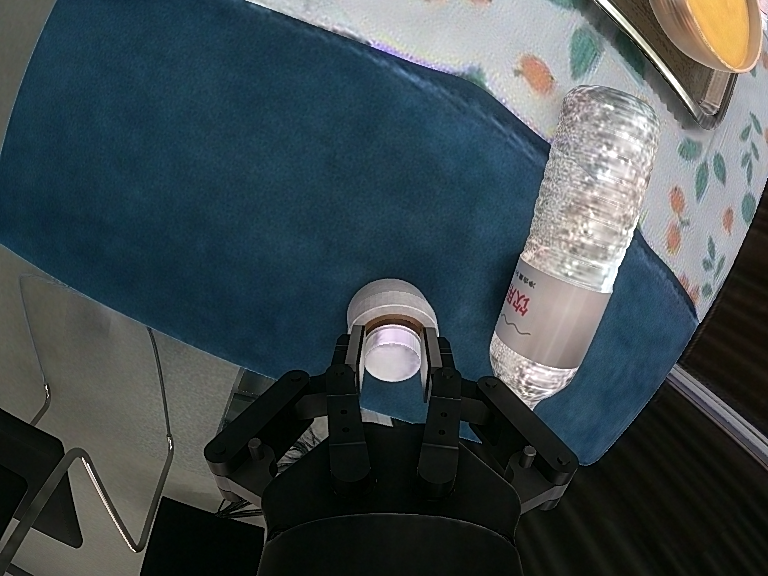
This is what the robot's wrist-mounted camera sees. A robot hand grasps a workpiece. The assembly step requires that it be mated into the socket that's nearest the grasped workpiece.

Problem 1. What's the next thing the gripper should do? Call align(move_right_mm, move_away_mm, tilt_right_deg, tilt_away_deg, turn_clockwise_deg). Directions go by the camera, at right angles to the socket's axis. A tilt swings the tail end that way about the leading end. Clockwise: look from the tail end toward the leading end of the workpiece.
align(0.3, 1.7, 3, 3, 0)
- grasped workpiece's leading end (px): (393, 345)
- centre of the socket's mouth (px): (393, 340)
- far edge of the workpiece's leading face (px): (393, 365)
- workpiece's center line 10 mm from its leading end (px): (392, 358)
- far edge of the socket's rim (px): (394, 360)
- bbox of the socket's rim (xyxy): [363, 318, 422, 360]
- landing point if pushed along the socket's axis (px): (392, 338)
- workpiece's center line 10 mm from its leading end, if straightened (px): (393, 359)
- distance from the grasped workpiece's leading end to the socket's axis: 1.8 mm
